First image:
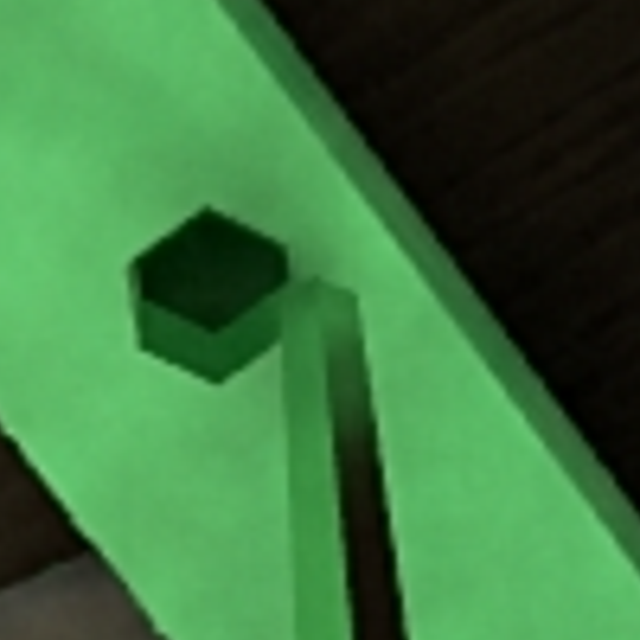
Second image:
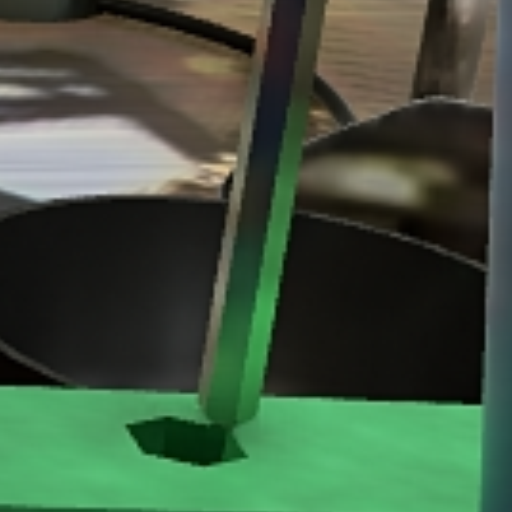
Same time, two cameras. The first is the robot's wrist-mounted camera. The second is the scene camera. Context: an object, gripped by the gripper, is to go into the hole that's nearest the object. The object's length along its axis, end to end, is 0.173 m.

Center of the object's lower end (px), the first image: (319, 318)
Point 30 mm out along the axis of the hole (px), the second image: (257, 50)
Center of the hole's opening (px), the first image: (211, 296)
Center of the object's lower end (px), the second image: (225, 418)
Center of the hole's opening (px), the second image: (186, 441)
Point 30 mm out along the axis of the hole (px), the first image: (215, 436)

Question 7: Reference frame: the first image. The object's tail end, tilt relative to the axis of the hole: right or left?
Right

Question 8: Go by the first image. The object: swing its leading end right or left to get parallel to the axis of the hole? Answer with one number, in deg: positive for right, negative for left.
2
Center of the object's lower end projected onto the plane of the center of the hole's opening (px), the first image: (319, 316)

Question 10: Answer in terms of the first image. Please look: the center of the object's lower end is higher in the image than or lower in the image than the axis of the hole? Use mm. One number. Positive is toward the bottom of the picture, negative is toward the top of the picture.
1.2
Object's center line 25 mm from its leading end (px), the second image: (273, 93)
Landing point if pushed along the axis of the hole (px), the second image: (224, 422)

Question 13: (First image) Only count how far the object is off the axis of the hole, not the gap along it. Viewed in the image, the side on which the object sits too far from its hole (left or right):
Right

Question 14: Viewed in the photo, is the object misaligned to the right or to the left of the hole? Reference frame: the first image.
Right

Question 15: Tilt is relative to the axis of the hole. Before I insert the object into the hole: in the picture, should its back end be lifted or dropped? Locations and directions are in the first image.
Dropped

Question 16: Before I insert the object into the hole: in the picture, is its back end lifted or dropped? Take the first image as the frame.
Lifted
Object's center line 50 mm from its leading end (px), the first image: (393, 532)
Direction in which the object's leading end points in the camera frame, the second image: [-0.16, 0.96, 0.23]
